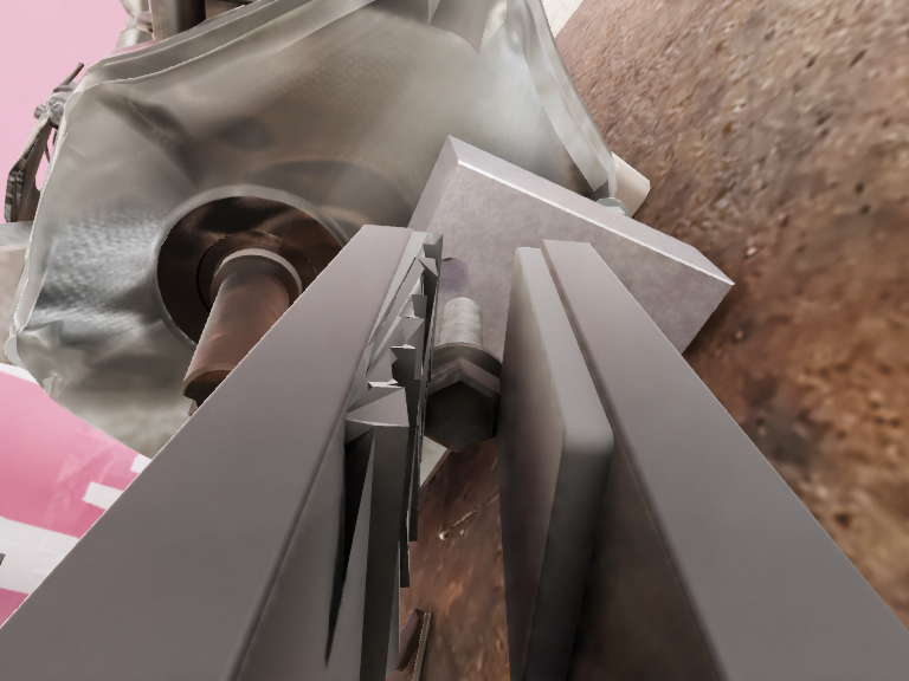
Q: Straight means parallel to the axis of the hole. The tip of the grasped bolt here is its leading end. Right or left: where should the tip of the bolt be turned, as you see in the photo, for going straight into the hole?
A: left
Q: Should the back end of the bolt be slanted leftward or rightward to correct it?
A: It should be slanted rightward.
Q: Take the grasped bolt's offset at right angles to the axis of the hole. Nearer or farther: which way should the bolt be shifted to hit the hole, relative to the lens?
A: Farther
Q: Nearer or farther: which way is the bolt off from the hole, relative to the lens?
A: Nearer
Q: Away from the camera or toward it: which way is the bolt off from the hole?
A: toward
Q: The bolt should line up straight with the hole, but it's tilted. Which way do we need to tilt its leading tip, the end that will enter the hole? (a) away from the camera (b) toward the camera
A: b
